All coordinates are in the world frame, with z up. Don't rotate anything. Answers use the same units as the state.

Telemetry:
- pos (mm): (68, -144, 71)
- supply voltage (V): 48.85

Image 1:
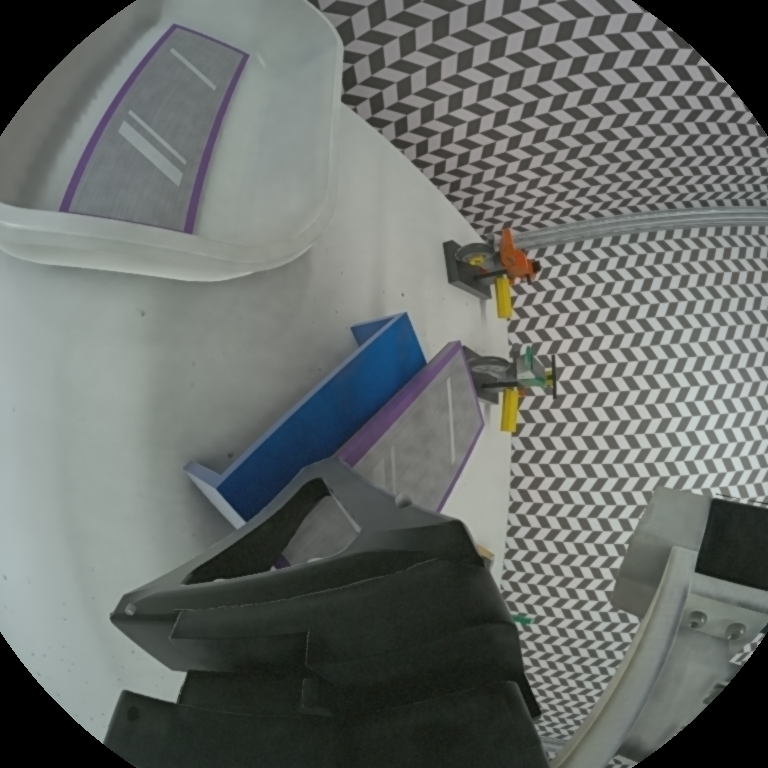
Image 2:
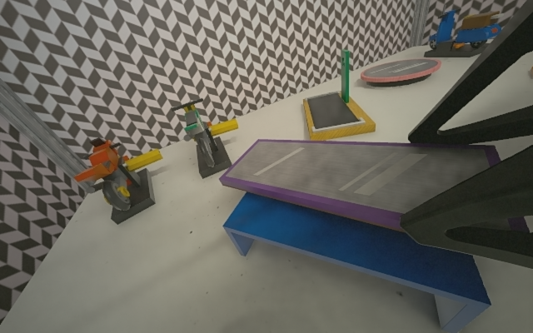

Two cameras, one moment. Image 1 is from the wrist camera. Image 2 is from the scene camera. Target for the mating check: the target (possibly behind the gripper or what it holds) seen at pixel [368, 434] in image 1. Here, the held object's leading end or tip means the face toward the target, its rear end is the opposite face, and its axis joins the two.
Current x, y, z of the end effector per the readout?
(68, -144, 71)
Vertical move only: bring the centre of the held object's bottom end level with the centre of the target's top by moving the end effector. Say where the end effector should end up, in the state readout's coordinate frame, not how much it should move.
(68, -144, 56)
